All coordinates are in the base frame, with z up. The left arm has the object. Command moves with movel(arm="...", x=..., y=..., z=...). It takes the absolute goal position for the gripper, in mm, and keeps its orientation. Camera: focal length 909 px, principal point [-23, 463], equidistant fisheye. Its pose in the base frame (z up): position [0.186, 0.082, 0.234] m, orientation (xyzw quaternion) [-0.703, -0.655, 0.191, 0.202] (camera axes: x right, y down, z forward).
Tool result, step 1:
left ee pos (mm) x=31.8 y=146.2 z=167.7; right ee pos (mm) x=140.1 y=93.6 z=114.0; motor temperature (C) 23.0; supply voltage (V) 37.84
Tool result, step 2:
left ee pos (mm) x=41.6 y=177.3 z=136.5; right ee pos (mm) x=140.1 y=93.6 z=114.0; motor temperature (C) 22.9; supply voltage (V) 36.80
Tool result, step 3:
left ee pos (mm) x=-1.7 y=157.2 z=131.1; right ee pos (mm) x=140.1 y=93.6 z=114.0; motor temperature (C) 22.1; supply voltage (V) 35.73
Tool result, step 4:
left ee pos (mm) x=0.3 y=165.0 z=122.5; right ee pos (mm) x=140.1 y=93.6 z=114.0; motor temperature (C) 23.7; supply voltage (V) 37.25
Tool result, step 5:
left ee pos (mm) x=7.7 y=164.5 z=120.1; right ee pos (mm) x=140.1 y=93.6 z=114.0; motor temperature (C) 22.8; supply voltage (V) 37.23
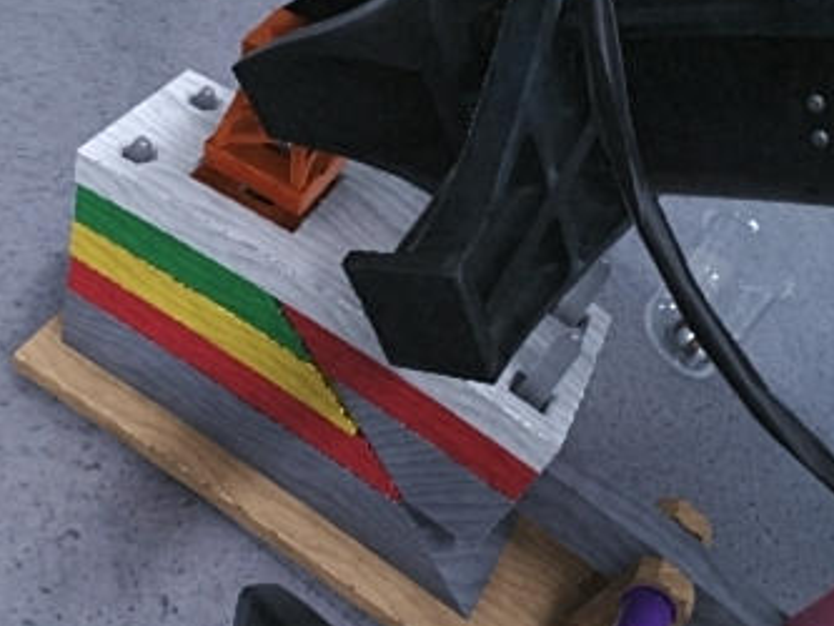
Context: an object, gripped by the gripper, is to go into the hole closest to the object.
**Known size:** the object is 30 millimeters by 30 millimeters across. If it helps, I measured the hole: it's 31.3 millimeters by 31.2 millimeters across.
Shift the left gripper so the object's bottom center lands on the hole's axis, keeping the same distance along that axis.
movel(arm="left", x=9.8, y=160.9, z=120.1)

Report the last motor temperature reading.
22.8 C

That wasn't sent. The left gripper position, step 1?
x=31.8 y=146.2 z=167.7
